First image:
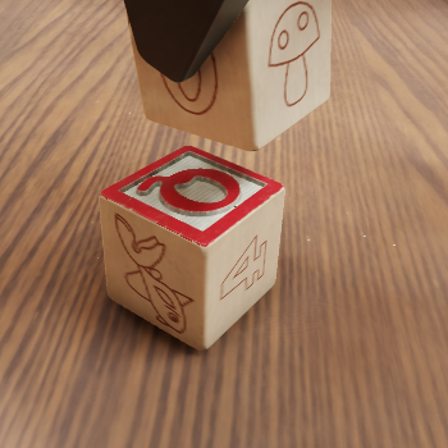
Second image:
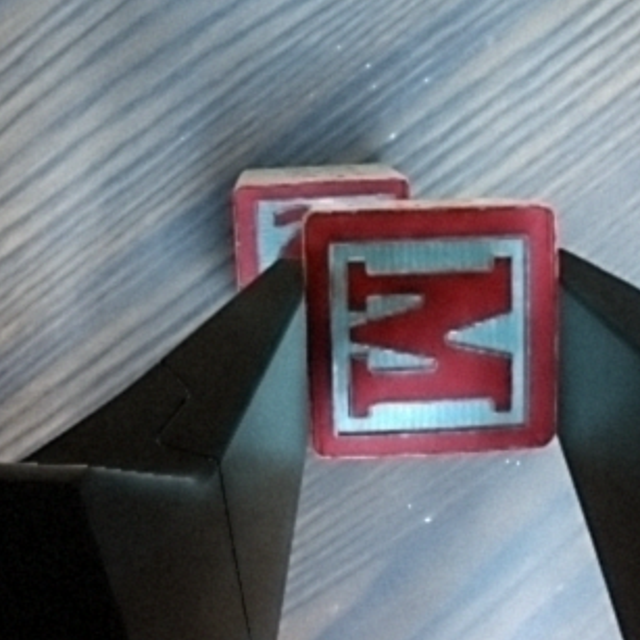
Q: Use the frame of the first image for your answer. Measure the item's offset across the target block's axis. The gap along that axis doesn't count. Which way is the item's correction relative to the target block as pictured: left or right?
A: Left
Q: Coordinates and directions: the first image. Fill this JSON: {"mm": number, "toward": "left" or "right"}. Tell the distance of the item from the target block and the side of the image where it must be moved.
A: {"mm": 9.2, "toward": "left"}
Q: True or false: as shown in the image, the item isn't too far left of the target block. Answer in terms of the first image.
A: True
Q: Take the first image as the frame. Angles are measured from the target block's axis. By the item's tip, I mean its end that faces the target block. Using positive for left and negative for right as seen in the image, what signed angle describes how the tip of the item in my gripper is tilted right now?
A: -7°
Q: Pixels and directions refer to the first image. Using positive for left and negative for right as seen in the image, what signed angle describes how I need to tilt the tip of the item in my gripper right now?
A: 7°
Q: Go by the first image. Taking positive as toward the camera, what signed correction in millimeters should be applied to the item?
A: +8.5 mm
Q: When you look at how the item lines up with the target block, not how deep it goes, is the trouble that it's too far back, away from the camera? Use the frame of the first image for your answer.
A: Yes
